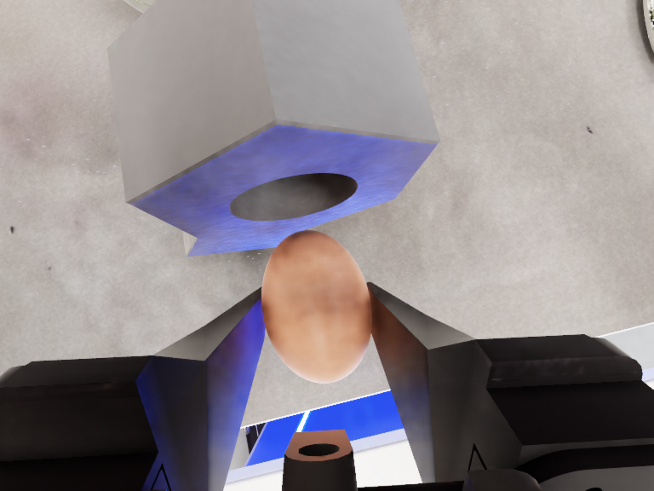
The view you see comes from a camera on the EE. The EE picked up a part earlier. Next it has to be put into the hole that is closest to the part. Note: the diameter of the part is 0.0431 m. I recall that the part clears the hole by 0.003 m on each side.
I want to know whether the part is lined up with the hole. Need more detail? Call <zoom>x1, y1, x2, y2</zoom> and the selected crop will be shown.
<zoom>60, 130, 410, 480</zoom>
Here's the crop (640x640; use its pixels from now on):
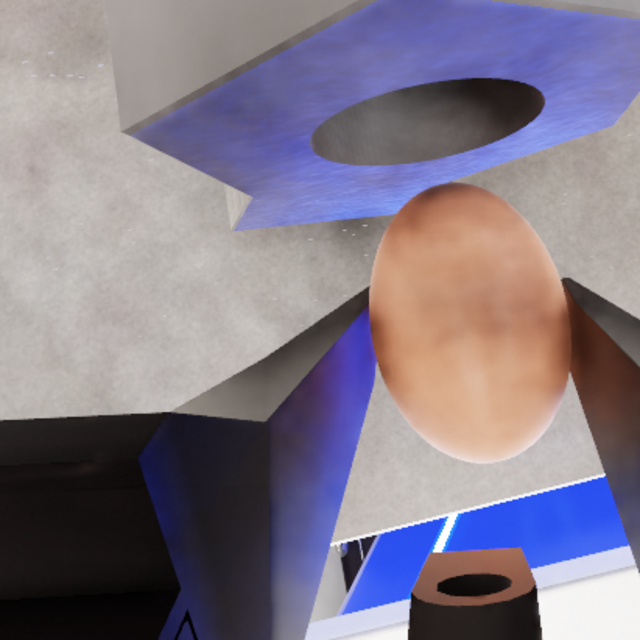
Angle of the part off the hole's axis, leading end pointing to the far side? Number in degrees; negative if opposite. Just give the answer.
-11
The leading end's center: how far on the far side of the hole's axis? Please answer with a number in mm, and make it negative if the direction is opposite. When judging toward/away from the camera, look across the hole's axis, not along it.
7.3
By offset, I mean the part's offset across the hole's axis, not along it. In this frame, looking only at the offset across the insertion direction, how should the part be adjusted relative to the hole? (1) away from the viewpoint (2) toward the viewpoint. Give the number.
2
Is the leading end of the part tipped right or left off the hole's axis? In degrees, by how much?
0 degrees
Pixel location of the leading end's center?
[440, 184]
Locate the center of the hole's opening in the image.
[430, 129]
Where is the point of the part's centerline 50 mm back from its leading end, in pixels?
[488, 405]
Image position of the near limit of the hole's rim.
[421, 84]
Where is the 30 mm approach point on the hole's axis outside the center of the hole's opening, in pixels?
[460, 269]
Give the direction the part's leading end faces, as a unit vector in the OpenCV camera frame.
[-0.21, -0.98, -0.03]
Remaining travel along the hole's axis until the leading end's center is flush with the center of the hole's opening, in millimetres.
10.3 mm
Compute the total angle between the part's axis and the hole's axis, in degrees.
11 degrees
